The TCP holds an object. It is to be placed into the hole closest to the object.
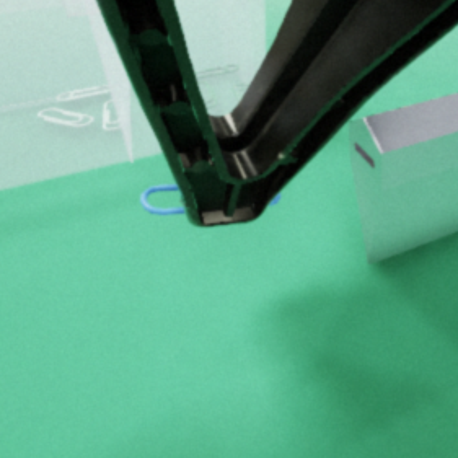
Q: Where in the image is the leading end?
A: (280, 190)

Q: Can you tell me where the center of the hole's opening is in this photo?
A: (364, 154)

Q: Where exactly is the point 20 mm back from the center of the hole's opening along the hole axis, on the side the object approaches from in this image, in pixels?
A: (277, 179)

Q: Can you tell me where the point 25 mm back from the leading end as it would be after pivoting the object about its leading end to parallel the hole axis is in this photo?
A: (159, 226)

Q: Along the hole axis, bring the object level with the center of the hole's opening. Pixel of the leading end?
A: (361, 166)

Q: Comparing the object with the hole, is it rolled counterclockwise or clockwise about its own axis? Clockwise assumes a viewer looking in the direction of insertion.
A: clockwise

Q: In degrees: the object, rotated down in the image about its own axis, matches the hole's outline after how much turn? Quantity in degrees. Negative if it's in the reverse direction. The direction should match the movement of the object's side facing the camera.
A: -12

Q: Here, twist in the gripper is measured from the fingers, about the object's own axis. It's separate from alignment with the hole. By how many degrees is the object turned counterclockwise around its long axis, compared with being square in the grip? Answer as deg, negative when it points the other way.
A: -1

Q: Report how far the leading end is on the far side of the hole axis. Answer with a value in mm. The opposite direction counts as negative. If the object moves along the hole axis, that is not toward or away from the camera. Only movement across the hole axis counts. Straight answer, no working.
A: 3

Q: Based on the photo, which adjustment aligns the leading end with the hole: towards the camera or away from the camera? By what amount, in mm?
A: towards, 3 mm

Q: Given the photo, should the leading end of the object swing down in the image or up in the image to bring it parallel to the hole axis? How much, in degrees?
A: up, 12°

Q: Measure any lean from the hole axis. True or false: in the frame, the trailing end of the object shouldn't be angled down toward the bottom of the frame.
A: False

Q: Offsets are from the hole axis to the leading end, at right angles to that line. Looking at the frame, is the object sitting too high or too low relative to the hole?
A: Too low

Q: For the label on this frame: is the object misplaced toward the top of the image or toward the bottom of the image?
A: Bottom

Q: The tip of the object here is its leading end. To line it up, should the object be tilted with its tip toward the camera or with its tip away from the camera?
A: Tilt it 14° with its tip toward the camera.

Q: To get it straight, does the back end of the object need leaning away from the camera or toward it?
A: Away from the camera

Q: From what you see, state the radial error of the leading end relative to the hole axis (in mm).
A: 4 mm

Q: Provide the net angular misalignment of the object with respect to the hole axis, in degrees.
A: 19°
